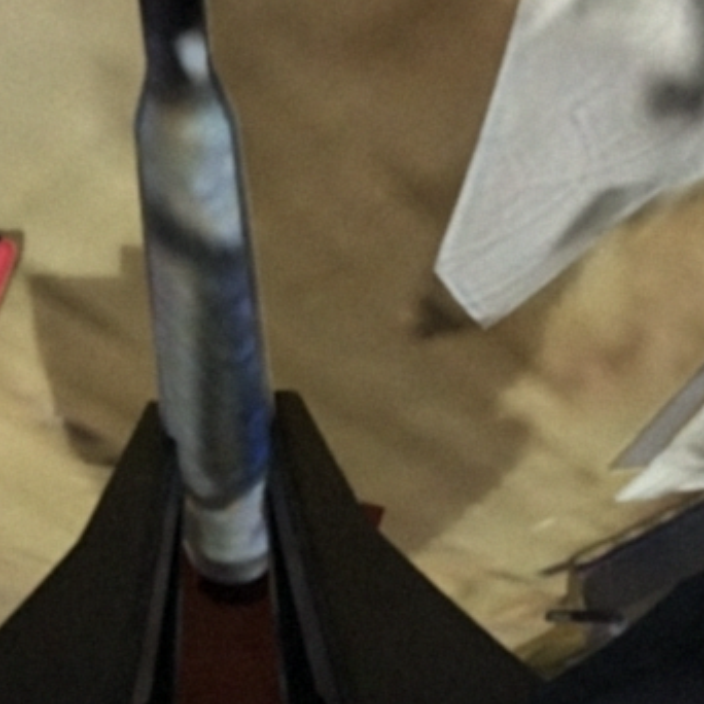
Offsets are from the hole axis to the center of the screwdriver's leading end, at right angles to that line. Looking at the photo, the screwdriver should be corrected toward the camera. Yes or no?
No
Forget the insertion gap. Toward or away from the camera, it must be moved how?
Away from the camera
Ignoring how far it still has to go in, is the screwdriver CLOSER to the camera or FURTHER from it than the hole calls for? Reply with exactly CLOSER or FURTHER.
CLOSER
